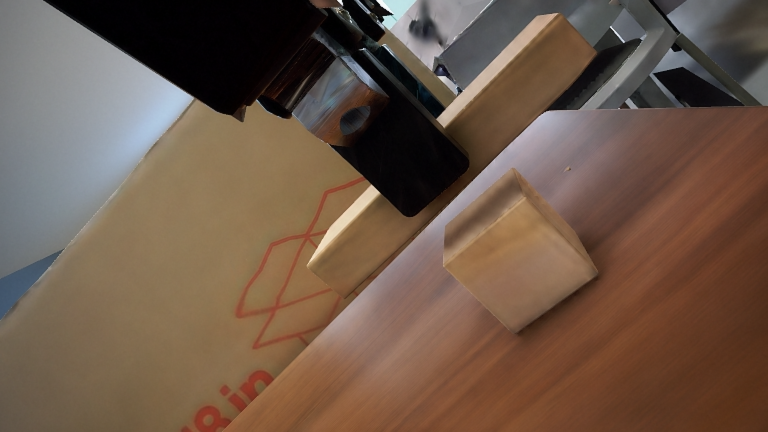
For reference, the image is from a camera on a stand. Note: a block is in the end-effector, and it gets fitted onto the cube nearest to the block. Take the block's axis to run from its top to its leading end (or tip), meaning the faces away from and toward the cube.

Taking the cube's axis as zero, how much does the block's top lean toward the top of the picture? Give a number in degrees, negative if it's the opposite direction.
-1
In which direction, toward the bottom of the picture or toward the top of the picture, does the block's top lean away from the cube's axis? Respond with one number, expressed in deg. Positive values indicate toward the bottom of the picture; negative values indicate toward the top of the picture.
+1
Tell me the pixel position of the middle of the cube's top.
(479, 213)
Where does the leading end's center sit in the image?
(457, 178)
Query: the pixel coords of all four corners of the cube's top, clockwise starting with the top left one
(443, 226), (513, 164), (526, 196), (440, 267)
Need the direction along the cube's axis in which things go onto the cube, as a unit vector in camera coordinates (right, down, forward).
[0.72, 0.68, 0.16]
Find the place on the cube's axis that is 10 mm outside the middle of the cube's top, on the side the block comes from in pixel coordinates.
(454, 188)
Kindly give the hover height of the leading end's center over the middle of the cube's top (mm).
11 mm
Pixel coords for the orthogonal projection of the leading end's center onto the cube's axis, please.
(451, 185)
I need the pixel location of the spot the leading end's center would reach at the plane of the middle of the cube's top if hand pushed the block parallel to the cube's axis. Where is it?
(485, 206)
